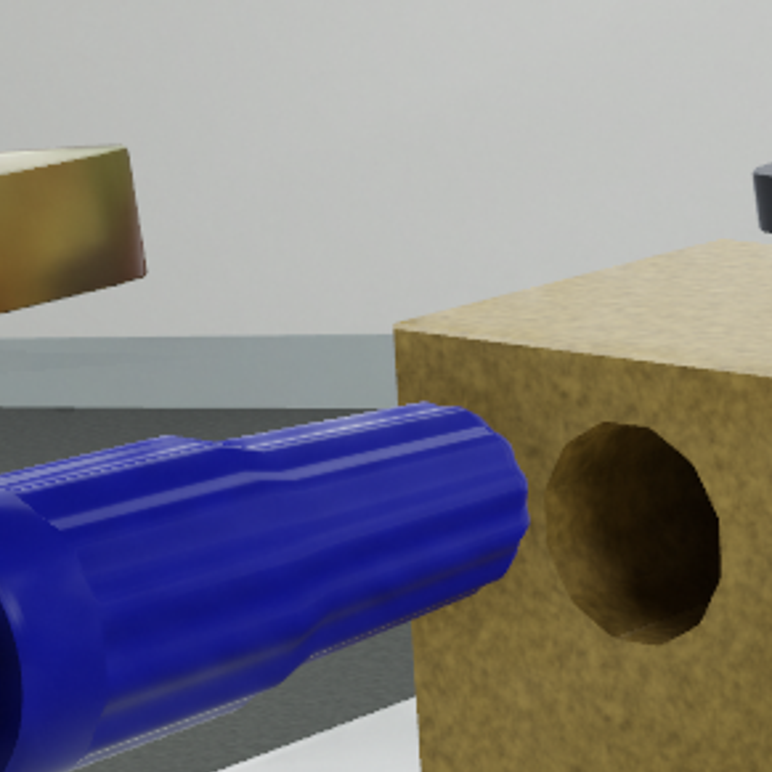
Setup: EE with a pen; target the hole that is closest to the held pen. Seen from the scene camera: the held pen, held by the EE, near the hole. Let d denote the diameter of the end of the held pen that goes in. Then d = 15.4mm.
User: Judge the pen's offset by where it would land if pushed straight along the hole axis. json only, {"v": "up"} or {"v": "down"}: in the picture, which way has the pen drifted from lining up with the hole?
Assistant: {"v": "up"}
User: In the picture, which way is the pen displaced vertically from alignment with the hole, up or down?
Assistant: Up
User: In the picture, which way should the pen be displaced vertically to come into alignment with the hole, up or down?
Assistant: Down
